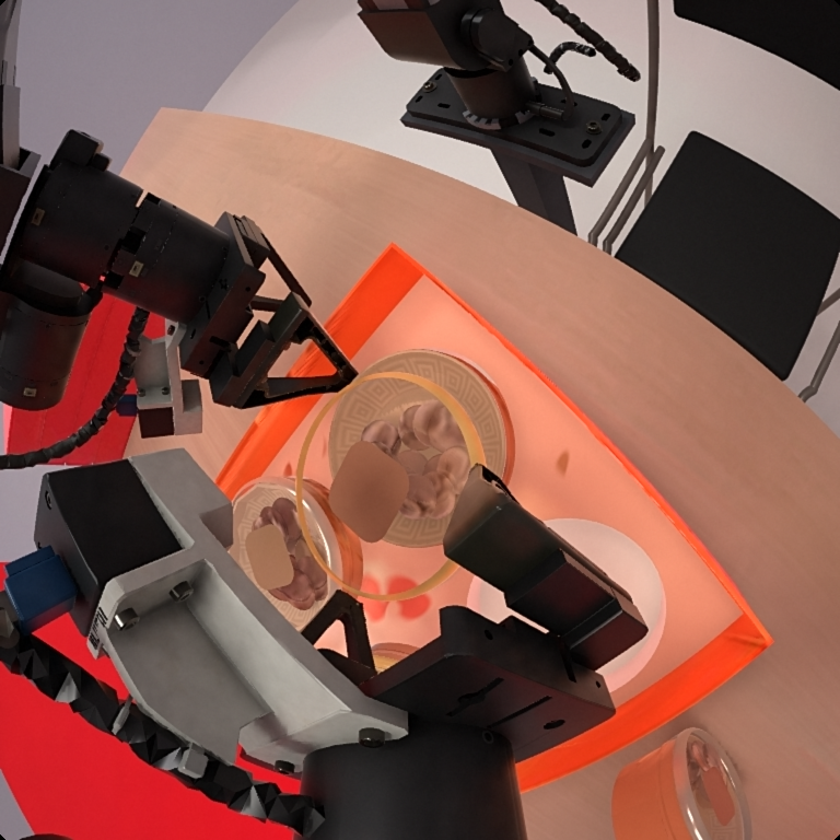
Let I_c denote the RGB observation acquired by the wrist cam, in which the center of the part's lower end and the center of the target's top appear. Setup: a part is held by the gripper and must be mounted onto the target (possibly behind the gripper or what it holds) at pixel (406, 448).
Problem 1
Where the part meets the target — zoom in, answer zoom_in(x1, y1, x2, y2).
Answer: zoom_in(100, 190, 550, 640)
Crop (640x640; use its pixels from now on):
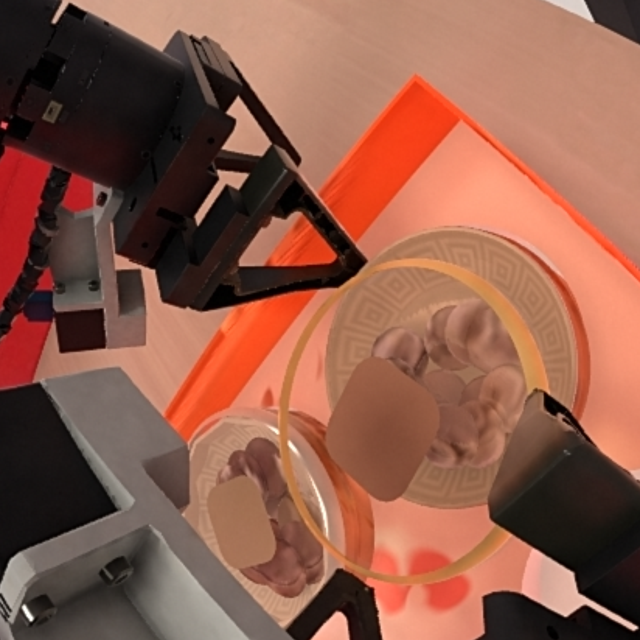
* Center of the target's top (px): (436, 367)
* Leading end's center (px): (409, 421)
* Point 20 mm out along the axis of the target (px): (409, 366)
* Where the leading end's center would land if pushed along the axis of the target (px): (430, 418)
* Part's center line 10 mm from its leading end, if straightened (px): (394, 423)
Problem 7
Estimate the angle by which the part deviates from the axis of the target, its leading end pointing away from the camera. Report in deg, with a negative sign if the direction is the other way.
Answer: -5
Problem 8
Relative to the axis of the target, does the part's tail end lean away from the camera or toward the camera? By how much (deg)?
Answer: Away, 5°
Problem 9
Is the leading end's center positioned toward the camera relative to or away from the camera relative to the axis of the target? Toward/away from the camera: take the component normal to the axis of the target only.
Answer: Away
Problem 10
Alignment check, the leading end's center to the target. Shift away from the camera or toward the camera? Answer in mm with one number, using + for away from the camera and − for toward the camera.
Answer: -4
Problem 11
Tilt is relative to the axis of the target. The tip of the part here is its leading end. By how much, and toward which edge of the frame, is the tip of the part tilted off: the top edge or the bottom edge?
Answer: 6° toward the bottom edge
